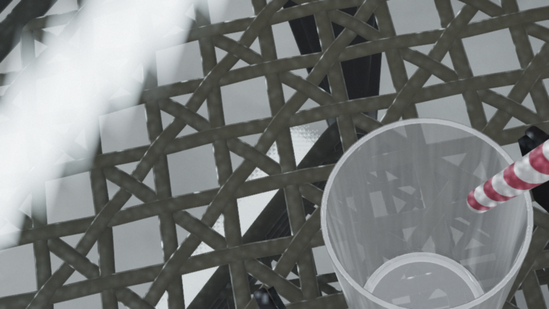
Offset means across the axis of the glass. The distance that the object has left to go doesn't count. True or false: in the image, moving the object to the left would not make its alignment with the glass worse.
True

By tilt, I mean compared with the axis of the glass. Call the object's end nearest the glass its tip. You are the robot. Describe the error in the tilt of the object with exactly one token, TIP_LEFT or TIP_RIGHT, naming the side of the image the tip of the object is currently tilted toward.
TIP_LEFT

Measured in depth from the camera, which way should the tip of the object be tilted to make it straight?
Toward the camera

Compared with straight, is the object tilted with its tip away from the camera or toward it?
It's tilted with its tip away from the camera.

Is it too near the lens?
No

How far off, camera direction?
3.6 mm too far from the camera.
